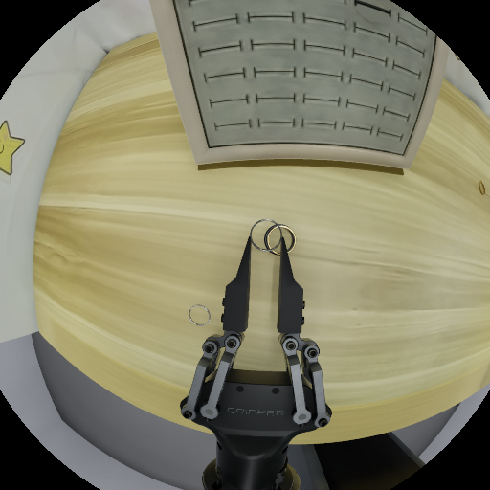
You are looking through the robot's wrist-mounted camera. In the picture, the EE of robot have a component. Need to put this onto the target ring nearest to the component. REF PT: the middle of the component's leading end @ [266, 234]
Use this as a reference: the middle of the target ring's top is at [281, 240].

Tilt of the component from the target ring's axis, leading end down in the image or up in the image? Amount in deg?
Can't tell exactly from this view: probably between 66.0 deg up and 3.0 deg down. I'd look again from closer, or from another side.

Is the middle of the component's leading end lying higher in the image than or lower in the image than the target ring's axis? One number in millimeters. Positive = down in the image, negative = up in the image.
-2.7

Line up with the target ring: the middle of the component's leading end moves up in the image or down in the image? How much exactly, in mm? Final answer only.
down, 2.7 mm

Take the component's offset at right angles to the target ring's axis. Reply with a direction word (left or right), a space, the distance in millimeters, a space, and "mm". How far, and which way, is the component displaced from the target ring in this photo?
left 11.5 mm

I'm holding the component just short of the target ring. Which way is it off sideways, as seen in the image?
Left.
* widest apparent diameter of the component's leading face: 32 px
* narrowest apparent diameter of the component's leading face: 32 px
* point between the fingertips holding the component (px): [266, 235]
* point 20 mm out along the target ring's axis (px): [284, 238]
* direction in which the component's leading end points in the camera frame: [0.11, -0.22, 0.97]
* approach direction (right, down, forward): [0.09, 0.02, 1.00]

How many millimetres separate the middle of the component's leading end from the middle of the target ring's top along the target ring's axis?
Can't tell exactly from nearly end-on: probably 3 to 18 mm. A look from the side would settle it.
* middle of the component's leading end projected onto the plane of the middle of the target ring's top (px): [265, 236]
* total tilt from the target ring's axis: 14.1 deg
